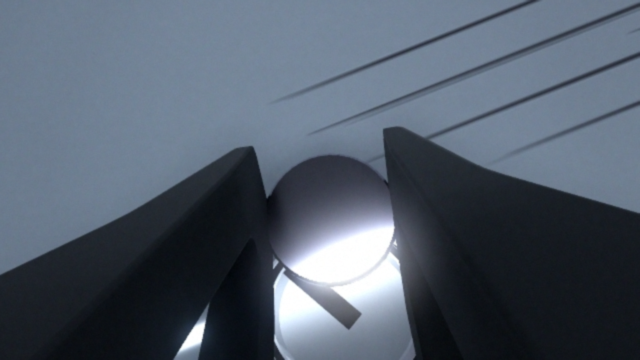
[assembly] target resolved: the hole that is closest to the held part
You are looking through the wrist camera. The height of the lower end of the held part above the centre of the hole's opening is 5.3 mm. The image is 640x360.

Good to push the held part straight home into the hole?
No. Move the held part 1 mm right and 13 mm down in the image. Then guide it straight in.
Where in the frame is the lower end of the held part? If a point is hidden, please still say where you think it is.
(331, 221)
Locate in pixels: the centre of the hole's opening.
(342, 309)
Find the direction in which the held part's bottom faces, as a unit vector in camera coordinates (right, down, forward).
[0.11, 0.28, 0.95]
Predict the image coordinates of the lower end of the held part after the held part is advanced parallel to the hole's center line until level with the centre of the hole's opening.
(334, 228)
